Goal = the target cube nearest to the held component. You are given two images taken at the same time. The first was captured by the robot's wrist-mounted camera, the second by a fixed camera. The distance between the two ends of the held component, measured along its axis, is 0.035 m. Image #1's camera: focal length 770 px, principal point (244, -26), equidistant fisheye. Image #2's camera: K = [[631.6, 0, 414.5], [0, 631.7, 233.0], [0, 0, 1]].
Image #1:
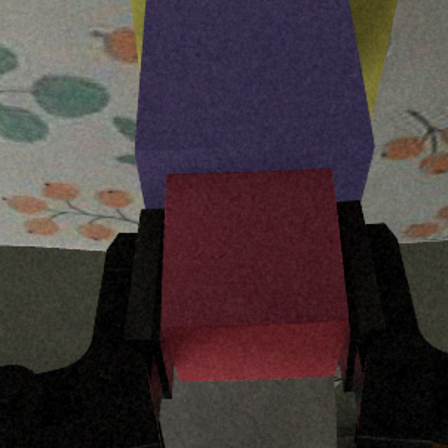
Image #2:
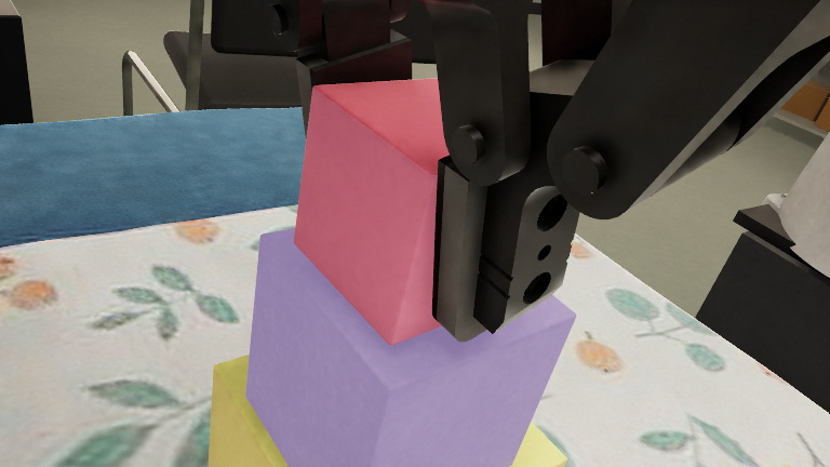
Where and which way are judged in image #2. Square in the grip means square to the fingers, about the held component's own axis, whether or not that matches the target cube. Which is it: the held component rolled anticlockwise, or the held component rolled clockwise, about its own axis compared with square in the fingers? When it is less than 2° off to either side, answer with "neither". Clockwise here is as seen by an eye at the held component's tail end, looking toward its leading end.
neither
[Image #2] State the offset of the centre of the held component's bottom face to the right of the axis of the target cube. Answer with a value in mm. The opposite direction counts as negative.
-3
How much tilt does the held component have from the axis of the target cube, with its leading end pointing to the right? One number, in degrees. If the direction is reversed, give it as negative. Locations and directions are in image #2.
0
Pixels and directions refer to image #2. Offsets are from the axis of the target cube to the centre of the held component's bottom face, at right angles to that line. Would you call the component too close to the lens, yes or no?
Yes
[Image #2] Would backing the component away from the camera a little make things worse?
No
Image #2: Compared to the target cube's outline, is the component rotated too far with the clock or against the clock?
against
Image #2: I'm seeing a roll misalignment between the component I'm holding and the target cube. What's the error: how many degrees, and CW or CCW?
2° CCW
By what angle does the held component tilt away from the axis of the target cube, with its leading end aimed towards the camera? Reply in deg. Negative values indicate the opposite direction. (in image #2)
0
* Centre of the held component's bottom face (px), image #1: (250, 211)
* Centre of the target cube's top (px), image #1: (253, 211)
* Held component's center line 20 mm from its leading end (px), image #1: (253, 292)
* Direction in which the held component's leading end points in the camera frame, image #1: [-0.03, -0.67, 0.74]
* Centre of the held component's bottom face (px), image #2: (406, 270)
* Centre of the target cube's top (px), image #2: (418, 273)
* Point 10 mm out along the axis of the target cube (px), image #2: (428, 234)
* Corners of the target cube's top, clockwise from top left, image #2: (257, 233), (436, 199), (579, 314), (388, 390)
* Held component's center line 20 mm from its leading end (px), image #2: (426, 186)
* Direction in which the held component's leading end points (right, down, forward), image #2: [-0.20, 0.83, 0.52]
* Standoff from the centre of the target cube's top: 3 mm
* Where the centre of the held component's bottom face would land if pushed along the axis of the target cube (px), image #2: (404, 280)
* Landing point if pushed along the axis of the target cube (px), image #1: (250, 201)
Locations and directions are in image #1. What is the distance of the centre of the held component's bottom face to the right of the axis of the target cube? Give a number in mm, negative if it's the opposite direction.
-1
